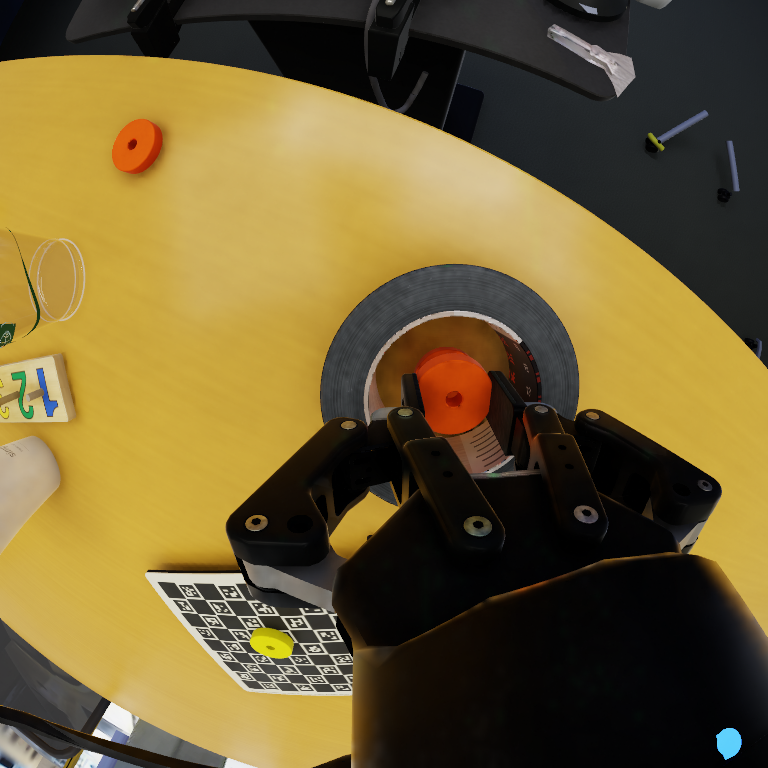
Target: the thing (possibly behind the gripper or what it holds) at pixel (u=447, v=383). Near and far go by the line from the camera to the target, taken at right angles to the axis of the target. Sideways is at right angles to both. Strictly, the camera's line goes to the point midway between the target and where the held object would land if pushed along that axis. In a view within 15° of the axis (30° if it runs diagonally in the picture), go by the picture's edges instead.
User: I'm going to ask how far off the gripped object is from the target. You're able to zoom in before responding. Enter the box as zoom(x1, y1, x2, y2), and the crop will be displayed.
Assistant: zoom(380, 300, 540, 460)
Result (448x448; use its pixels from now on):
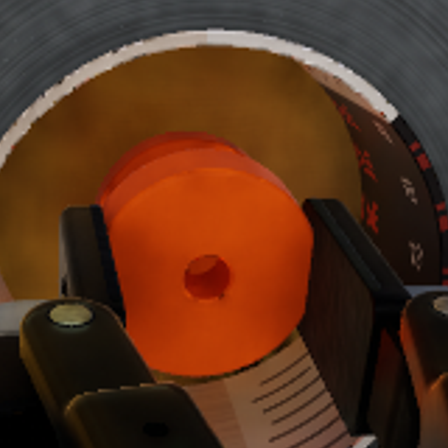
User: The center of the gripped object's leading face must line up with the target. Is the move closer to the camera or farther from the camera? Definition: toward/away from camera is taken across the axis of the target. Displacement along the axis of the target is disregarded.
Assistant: Farther
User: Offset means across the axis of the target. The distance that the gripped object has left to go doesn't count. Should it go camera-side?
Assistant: No.
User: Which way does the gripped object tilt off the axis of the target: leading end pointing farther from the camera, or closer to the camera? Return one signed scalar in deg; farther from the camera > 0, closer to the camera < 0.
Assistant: -9
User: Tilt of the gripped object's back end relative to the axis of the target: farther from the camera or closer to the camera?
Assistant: Farther
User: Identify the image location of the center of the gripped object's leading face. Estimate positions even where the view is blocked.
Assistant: (196, 251)
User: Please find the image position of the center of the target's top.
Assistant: (189, 233)
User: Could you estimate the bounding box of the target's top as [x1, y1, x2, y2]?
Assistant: [94, 139, 282, 323]
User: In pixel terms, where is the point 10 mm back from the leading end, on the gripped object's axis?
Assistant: (207, 279)
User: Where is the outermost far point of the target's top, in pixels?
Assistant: (224, 315)
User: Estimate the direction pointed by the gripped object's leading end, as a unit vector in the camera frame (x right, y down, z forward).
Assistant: [-0.01, -0.41, 0.91]
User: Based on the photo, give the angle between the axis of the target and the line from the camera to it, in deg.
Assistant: 17°
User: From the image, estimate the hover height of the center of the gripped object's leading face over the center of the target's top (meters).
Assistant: 0.0280 m
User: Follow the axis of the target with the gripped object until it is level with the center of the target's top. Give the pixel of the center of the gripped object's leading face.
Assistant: (178, 209)
